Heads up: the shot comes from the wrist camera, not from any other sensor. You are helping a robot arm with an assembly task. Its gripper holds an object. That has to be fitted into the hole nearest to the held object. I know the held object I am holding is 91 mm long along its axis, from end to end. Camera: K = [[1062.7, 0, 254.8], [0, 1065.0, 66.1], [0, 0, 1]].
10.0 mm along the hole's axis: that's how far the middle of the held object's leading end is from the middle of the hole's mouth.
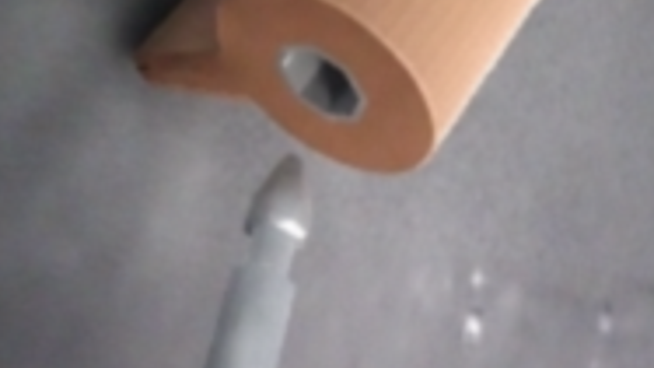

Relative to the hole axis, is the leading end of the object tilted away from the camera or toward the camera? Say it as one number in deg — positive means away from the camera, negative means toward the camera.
15

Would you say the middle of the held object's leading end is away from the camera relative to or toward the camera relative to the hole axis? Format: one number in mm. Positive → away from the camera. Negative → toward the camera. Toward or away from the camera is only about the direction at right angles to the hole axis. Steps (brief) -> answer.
Leading end at (293, 159), hole at (320, 83)
Gap along the axis ≈ 10.0 mm
Pushed straight in, it lands at (337, 102)
Its miss has a component of 3.6 px away from the camera
Scale that way ≈ 4.13 px/mm
Offset = 3.6 / 4.13 = 0.9 mm
So: 0.9

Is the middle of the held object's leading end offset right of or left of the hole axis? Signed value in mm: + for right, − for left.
3.1

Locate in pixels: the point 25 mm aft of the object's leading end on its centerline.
(245, 345)

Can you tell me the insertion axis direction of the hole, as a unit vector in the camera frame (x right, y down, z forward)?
[0.57, -0.67, 0.48]

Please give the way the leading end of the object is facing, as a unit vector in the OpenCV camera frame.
[0.22, -0.70, 0.68]

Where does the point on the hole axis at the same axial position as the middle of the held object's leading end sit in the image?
(274, 140)

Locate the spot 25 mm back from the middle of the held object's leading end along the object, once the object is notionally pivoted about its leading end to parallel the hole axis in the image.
(165, 326)
